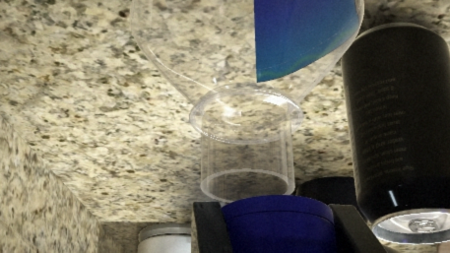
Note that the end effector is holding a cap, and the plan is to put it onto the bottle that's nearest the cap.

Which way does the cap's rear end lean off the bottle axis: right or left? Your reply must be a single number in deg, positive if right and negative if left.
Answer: +2

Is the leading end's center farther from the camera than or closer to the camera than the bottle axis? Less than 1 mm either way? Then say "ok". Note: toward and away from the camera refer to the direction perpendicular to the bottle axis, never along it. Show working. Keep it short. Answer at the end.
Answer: Leading end at (272, 215), bottle at (247, 187)
Gap along the axis ≈ 8.5 mm
Pushed straight on, it lands at (271, 184)
Its miss has a component of 2.6 px closer to the camera
Scale that way ≈ 1.42 px/mm
Offset = 2.6 / 1.42 = 1.8 mm
Answer: closer
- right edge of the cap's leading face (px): (332, 214)
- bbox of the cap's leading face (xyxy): [215, 194, 332, 234]
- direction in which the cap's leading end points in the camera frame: [0.03, -0.85, 0.53]
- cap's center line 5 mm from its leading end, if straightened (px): (273, 234)
